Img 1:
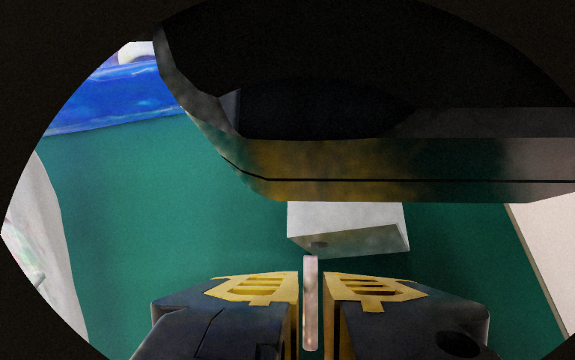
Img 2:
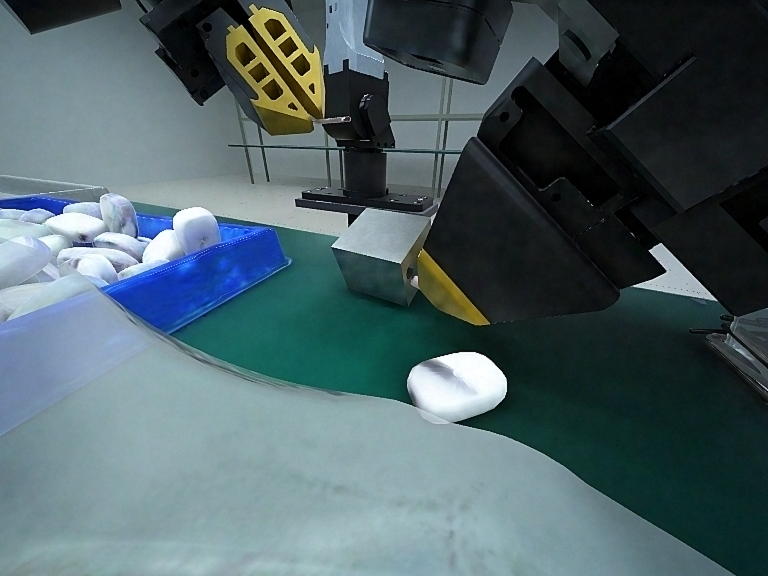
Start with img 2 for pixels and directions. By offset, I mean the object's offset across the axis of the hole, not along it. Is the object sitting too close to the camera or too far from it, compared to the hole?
Too close

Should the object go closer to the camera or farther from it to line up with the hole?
Farther

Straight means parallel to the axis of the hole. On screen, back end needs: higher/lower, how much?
Higher, 13°

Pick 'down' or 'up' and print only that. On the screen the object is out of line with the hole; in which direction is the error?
down

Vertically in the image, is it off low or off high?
Low
